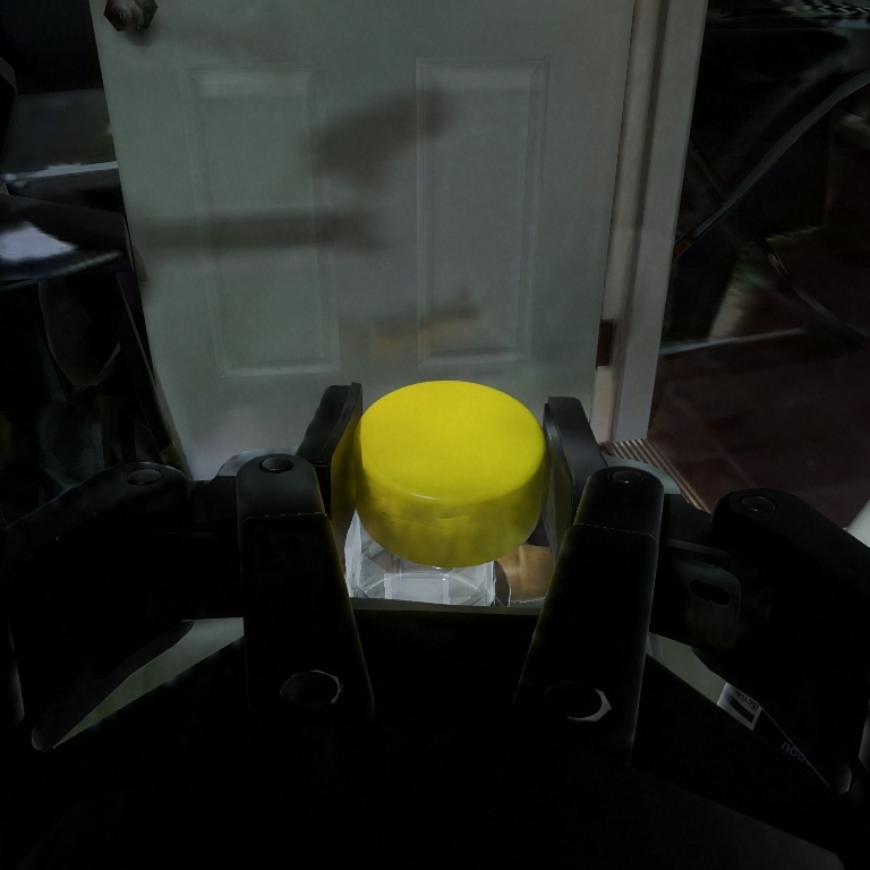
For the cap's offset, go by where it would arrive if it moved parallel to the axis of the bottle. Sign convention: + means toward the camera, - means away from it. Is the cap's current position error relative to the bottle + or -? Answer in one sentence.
The error is -.
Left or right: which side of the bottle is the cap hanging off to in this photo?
right
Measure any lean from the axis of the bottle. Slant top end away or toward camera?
away
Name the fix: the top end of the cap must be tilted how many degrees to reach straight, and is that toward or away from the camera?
6 degrees away from the camera
